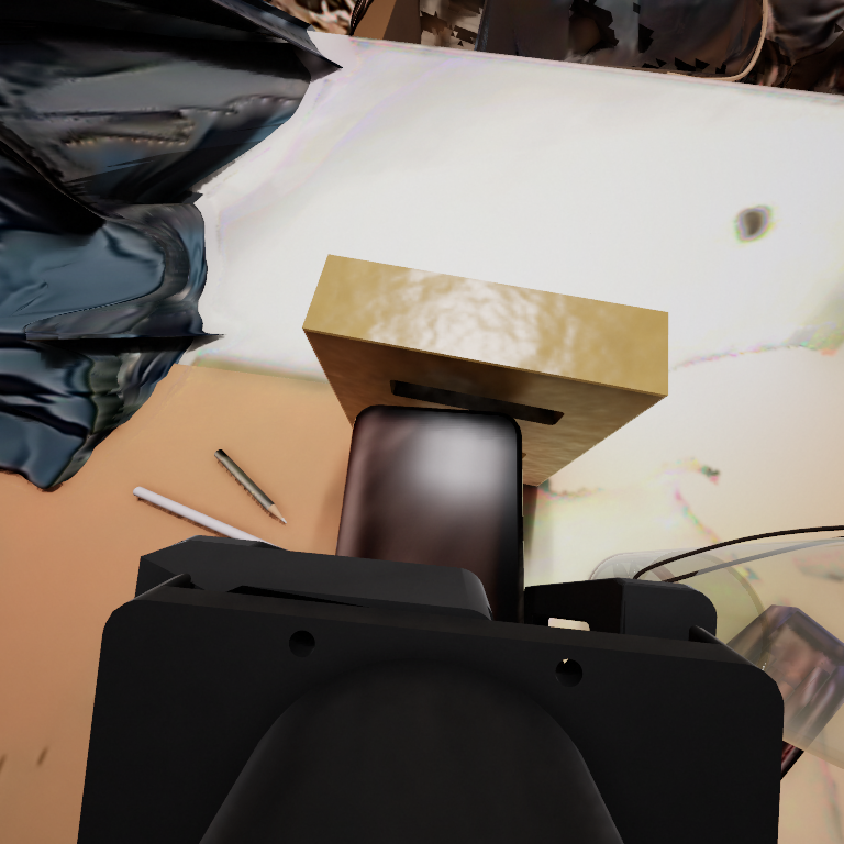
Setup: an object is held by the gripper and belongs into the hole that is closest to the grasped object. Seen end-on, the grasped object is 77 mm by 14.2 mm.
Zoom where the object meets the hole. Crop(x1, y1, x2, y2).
crop(260, 230, 690, 660)
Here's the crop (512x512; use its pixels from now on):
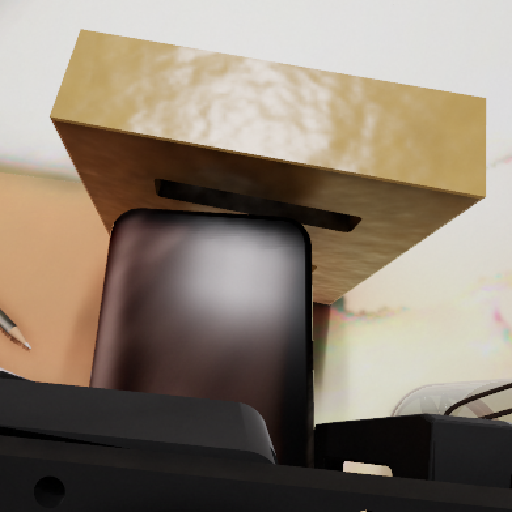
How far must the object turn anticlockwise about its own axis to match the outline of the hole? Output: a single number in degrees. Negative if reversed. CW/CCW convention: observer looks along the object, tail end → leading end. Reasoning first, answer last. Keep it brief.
Across its leading end, its midline runs from (130, 212) to (293, 222)
Matched to the hole, that would run from (130, 211) to (293, 222)
So it's rolled about 1° anticlockwise
So: -1
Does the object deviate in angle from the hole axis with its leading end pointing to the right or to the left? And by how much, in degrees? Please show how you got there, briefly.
Leading end at (211, 217)
50 mm back along its center line: (203, 344)
If it were straight, that would be at (185, 341)
The difference has a component of 18.3 px to the right
At about 2.74 px/mm, that's 18.3 / 2.74 = 6.7 mm
Its tail end leans asin(6.7 / 50) = 8° that way, so its leading end points to the left
So: 8° left
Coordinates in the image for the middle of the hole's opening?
(254, 206)
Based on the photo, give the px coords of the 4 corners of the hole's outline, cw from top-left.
(153, 177), (364, 217), (349, 233), (156, 196)
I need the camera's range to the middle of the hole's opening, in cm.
19.3 cm
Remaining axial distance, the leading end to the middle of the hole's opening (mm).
6.7 mm
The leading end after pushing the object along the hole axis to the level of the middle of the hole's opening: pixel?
(214, 201)
